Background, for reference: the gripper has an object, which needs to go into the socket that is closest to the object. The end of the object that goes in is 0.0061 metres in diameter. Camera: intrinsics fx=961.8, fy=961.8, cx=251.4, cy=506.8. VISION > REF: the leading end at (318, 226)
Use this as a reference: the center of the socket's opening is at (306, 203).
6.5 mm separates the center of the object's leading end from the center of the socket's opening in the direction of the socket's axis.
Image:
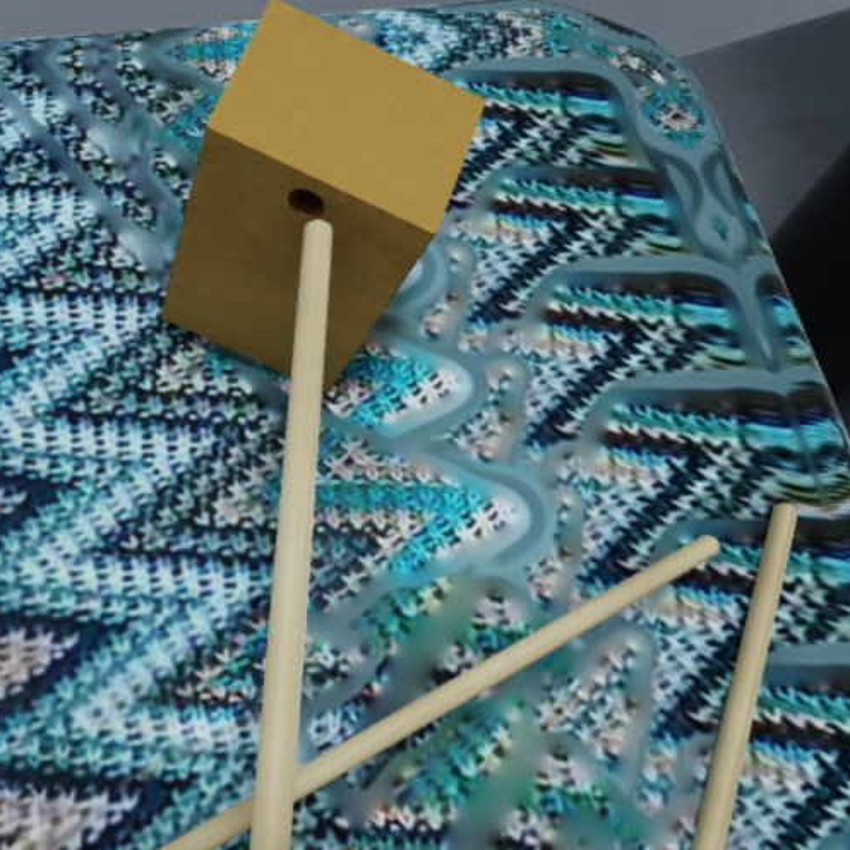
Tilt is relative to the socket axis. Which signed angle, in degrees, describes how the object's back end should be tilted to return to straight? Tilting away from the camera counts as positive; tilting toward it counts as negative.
+4°
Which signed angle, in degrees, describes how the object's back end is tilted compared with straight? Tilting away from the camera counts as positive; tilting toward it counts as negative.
-4°
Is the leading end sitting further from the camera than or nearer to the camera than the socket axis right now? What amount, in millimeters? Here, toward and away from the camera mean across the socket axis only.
nearer, 3.2 mm
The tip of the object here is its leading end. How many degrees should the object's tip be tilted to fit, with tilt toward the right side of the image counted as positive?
15°
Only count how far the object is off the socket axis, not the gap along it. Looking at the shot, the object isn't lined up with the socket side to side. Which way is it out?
Right
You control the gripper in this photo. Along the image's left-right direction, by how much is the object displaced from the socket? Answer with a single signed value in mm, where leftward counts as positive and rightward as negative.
-4.3 mm
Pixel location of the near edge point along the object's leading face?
(322, 216)
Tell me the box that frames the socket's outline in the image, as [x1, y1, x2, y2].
[288, 188, 324, 217]
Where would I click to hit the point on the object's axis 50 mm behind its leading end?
(302, 436)
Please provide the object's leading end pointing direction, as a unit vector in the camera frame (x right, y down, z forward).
[0.09, -0.91, 0.40]
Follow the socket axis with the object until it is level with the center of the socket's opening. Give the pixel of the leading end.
(328, 203)
